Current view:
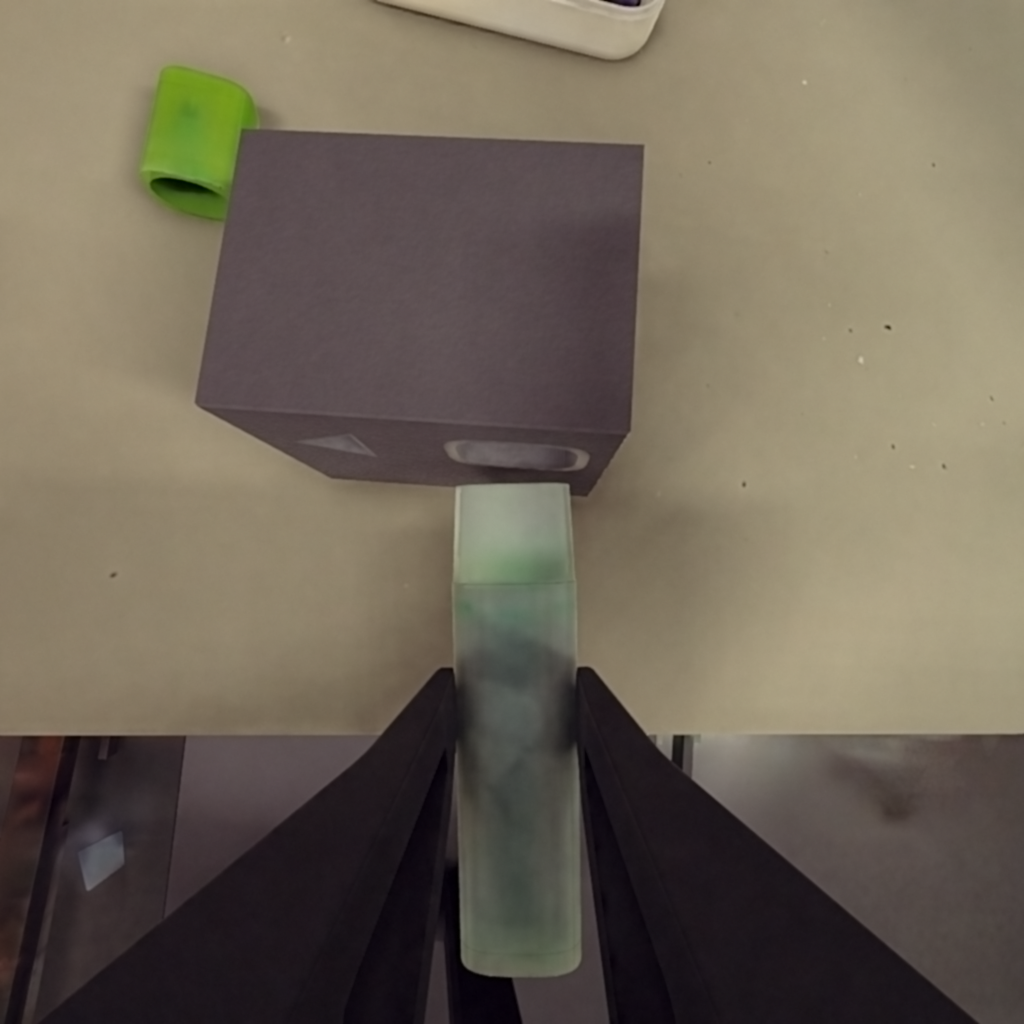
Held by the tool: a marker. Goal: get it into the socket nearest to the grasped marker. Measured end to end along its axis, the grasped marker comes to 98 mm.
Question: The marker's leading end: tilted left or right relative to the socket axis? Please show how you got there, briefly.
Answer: Leading end at (512, 486)
50 mm back along its center line: (516, 717)
If it were straight, that would be at (493, 724)
The difference has a component of 23.1 px right
At about 4.73 px/mm, that's 23.1 / 4.73 = 4.9 mm
Its tail end leans asin(4.9 / 50) = 6° that way, so its leading end points left
Answer: Left
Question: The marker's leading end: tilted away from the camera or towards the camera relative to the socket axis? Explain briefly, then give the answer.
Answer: If it were straight, the marker would be seen about 79° from end-on
It's seen about 85° from end-on
Its tail end leans 85 - 79 = 6° away from the camera, so its leading end points towards the camera
Answer: Towards
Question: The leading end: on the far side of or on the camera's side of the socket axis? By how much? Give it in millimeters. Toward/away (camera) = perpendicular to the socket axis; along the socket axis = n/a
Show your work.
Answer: Leading end at (512, 486), socket at (516, 456)
Gap along the axis ≈ 7.3 mm
Pushed straight in, it lands at (515, 454)
Its miss has a component of 2.4 px towards the camera
Scale that way ≈ 1.1 px/mm
Offset = 2.4 / 1.1 = 2.2 mm
Answer: 2.2 mm to the camera's side
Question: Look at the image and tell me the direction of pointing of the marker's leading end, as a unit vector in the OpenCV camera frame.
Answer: [-0.02, -1.00, 0.03]
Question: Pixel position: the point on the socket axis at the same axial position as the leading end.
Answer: (514, 488)
